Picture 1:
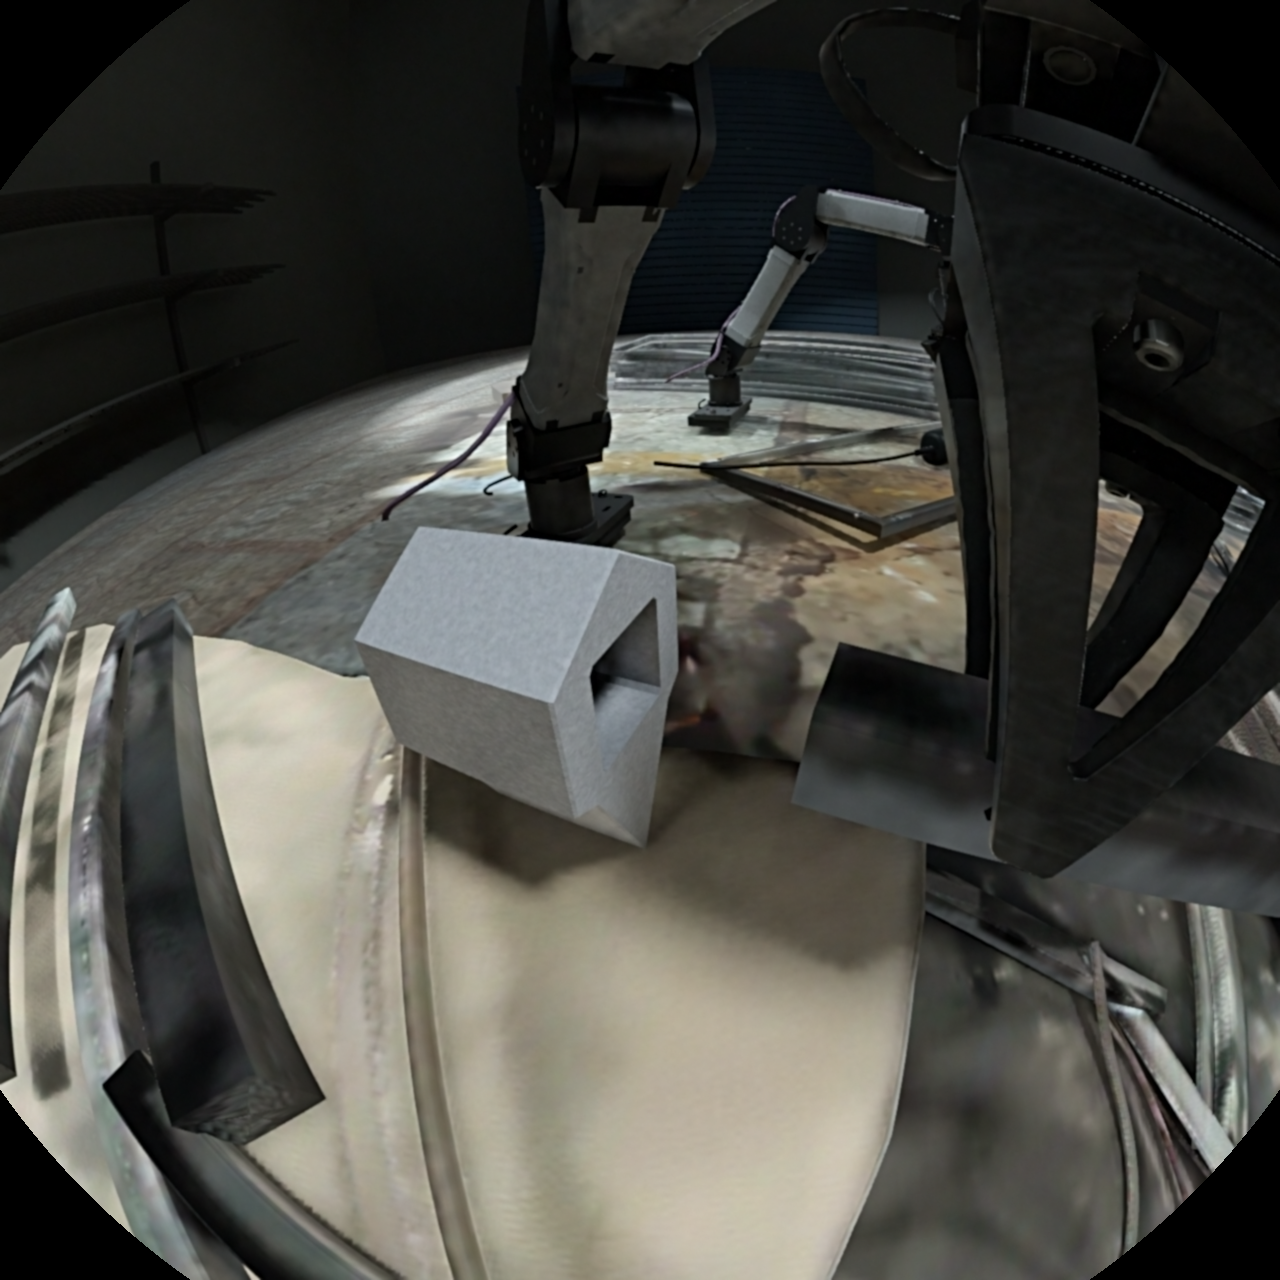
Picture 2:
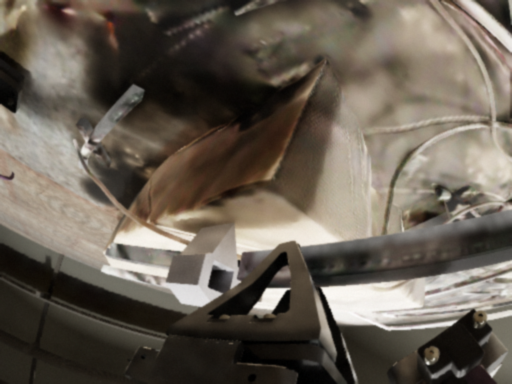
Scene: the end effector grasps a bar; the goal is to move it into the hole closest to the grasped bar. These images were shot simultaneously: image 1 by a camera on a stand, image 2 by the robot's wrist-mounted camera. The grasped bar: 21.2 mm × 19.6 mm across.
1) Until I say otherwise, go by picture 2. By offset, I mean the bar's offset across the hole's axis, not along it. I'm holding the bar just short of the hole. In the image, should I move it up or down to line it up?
down

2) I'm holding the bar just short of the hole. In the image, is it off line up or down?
up

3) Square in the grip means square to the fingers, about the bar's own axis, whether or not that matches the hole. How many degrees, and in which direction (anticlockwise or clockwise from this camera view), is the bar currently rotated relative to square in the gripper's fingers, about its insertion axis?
21°, anticlockwise

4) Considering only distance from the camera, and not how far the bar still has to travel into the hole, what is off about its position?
It is too close to the camera

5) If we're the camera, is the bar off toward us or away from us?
toward us

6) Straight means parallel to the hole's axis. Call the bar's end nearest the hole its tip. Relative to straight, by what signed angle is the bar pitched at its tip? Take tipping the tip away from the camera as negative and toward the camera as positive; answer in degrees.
+3°
